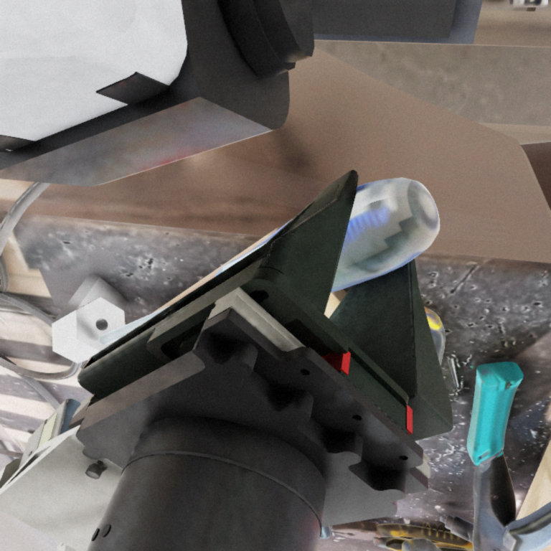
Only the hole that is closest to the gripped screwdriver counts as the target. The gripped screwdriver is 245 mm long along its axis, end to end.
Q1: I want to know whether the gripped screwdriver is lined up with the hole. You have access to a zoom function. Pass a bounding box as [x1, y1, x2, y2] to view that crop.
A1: [50, 300, 150, 400]
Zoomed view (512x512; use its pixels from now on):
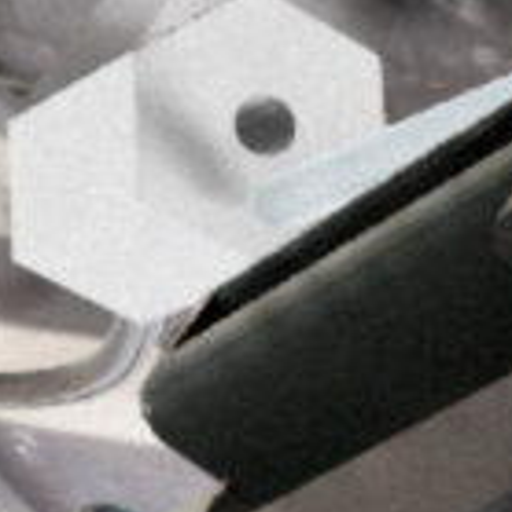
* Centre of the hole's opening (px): (265,125)
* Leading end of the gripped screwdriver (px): (274,204)
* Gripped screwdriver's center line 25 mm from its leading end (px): (362,167)
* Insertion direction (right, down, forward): [-0.68, 0.28, 0.68]
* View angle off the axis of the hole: 26.9°
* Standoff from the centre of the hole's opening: 6.2 mm
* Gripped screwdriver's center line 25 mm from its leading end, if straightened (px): (360,168)
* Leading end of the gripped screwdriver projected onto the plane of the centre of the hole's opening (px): (254,213)
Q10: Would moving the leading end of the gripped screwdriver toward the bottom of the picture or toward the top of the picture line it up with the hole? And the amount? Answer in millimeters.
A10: 10.2 mm up
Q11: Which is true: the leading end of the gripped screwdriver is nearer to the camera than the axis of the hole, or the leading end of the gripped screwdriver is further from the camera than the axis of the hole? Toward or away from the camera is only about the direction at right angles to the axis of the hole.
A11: Nearer
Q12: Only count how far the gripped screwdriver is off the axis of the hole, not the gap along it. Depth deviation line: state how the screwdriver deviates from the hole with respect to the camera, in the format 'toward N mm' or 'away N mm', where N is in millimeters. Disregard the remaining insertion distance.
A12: toward 6.8 mm
